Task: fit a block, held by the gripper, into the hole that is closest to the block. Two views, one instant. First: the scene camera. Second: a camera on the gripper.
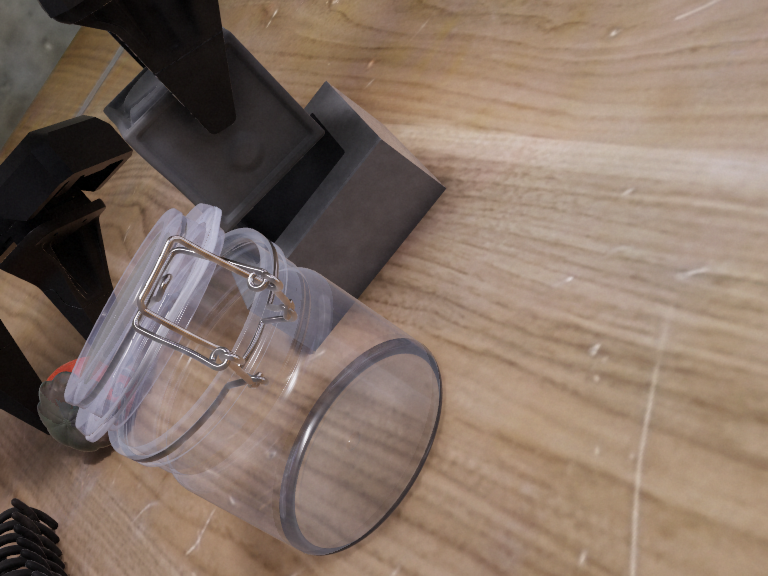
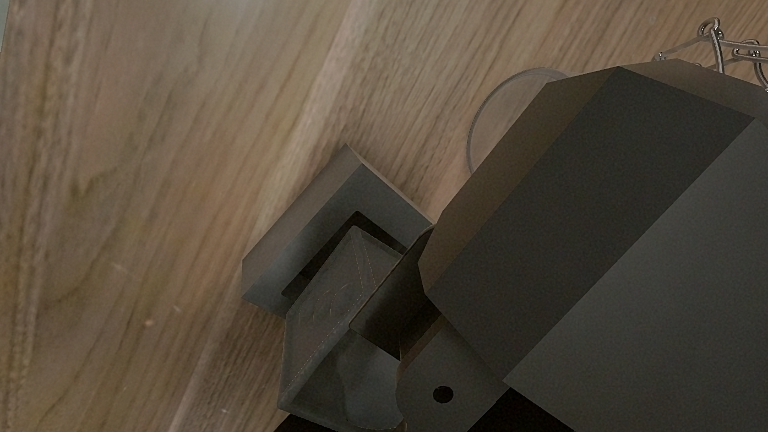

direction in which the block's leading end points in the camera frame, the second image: [-0.18, -0.35, 0.92]
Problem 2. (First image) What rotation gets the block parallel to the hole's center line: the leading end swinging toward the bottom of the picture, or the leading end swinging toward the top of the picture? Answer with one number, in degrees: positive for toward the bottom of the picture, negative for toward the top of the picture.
-9
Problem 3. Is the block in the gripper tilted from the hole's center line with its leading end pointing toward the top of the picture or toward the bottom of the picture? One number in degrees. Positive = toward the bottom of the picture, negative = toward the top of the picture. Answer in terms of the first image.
+9
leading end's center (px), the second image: [366, 296]
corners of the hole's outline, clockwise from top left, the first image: [312, 112], [345, 152], [256, 265], [232, 215]
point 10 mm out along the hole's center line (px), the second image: [364, 291]
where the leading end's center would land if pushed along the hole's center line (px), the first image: [284, 186]
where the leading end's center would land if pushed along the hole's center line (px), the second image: [359, 280]
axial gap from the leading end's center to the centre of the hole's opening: 13.4 mm
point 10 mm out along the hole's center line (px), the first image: [266, 172]
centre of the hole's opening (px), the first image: [285, 185]
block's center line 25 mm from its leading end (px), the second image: [374, 329]
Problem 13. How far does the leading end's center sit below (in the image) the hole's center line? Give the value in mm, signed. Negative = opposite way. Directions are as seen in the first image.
+0.4
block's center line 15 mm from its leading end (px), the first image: [233, 142]
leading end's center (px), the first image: [258, 168]
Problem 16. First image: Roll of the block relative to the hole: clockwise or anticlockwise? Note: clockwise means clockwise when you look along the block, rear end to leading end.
anticlockwise
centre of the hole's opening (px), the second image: [359, 279]
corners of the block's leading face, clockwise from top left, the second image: [353, 223], [442, 280], [377, 358], [285, 313]
